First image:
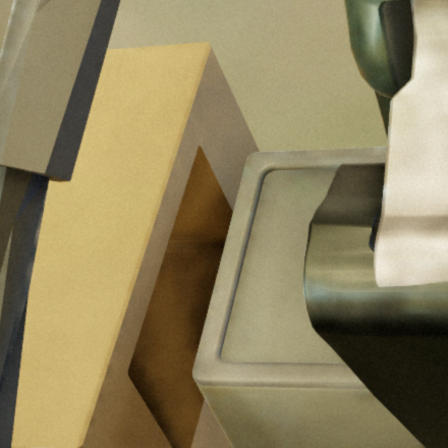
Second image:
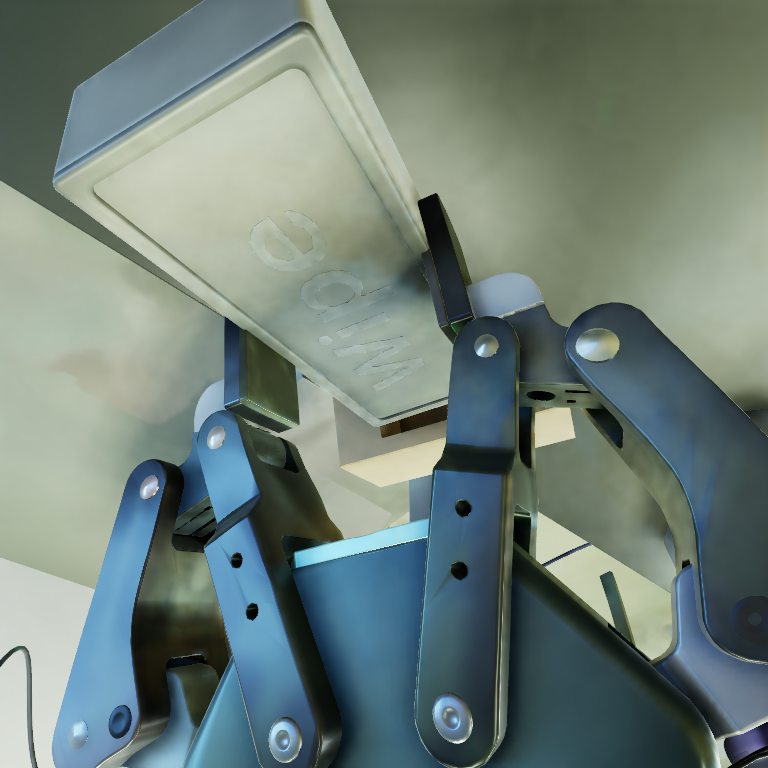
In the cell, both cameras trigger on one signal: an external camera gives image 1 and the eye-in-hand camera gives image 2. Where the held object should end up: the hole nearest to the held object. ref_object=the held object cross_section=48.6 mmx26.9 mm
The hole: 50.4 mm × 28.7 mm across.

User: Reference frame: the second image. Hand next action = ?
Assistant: It's lined up and straight, so slide it straight in.
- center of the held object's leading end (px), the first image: (242, 304)
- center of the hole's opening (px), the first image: (192, 303)
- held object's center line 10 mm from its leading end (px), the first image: (296, 304)
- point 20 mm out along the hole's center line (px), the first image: (298, 302)
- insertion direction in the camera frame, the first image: [-0.89, 0.04, 0.45]
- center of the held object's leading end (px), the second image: (428, 376)
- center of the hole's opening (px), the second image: (435, 386)
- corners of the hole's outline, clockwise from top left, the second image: (371, 373), (490, 334), (509, 401), (381, 438)
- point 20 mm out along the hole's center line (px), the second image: (419, 366)
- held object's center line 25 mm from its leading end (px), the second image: (403, 346)
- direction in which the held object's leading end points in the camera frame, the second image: [0.40, 0.38, 0.83]
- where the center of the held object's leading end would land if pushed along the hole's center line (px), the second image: (435, 385)
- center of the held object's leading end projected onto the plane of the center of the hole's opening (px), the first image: (193, 304)
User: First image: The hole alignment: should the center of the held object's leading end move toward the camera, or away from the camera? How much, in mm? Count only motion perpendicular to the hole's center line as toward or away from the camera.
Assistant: 0 mm
